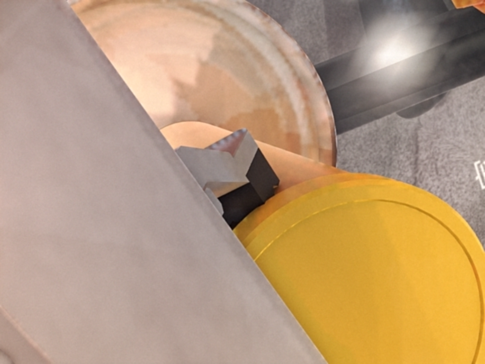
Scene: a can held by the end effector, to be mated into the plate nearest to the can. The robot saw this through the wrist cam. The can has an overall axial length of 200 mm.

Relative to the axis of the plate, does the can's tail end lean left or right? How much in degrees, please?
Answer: 0 deg

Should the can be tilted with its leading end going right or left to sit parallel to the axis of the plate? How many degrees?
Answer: 0 deg

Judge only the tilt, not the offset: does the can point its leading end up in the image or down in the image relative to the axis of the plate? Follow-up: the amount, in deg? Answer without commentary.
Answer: 0 deg

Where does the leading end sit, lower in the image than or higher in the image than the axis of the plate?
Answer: lower

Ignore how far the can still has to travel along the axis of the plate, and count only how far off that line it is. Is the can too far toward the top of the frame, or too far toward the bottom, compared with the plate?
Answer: Too far toward the bottom
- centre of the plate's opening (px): (170, 165)
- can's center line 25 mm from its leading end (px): (198, 190)
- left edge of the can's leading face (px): (128, 184)
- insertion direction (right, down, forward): [-0.27, -0.17, 0.95]
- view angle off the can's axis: 14 deg

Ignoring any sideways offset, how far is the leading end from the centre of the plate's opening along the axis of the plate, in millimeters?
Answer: Unclear when looking along the axis: roughly 0 to 5 mm. A look from the side would help.
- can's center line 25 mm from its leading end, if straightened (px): (198, 189)
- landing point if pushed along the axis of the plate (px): (189, 181)
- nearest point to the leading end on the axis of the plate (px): (171, 165)
